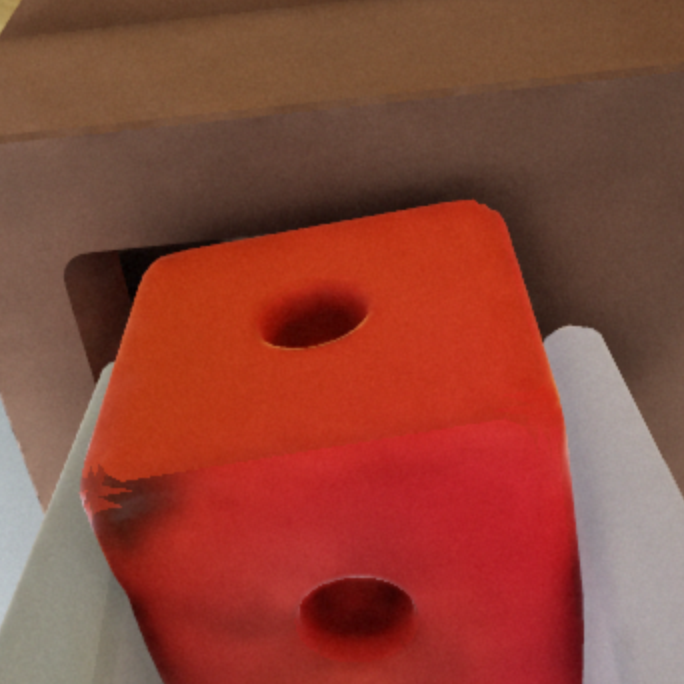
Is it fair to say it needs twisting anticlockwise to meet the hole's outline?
No
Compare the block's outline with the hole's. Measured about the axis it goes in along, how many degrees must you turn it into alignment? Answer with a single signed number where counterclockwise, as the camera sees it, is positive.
-5 degrees
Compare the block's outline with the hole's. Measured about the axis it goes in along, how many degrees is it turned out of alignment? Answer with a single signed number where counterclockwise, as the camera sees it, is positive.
+5 degrees
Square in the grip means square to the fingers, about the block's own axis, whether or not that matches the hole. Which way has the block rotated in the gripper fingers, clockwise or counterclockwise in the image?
Counterclockwise
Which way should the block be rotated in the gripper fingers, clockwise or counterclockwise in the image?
Clockwise
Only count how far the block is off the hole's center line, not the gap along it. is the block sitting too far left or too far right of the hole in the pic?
too far right
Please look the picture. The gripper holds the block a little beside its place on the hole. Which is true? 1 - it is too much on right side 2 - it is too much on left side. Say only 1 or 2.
1
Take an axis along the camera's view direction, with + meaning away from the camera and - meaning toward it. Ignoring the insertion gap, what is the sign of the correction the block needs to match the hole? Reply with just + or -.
+
